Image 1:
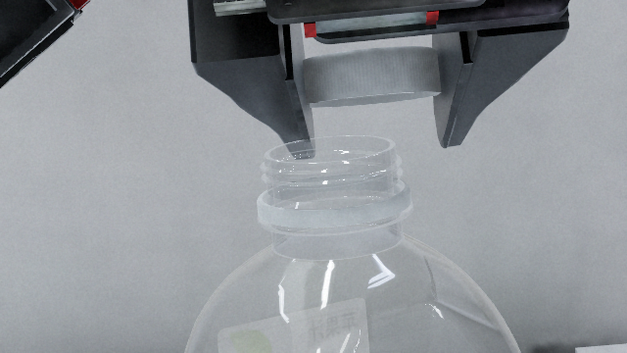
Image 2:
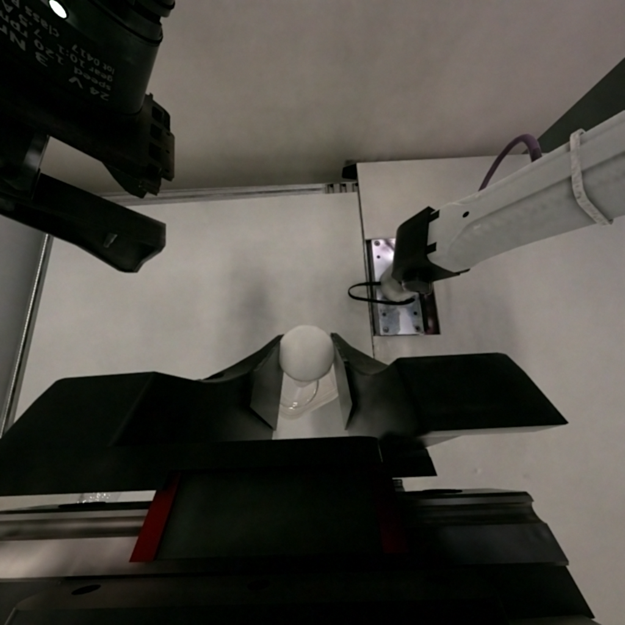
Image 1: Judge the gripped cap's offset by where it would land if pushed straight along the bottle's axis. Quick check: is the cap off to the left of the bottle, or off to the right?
It's off to the right.
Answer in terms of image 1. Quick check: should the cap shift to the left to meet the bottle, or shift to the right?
It should shift to the left.
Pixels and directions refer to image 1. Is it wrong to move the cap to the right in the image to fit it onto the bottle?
Yes
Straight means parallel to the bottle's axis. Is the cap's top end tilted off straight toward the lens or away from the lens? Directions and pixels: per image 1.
Away from the lens, 13 degrees.
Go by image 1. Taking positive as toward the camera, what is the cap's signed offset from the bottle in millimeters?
-22.7 mm
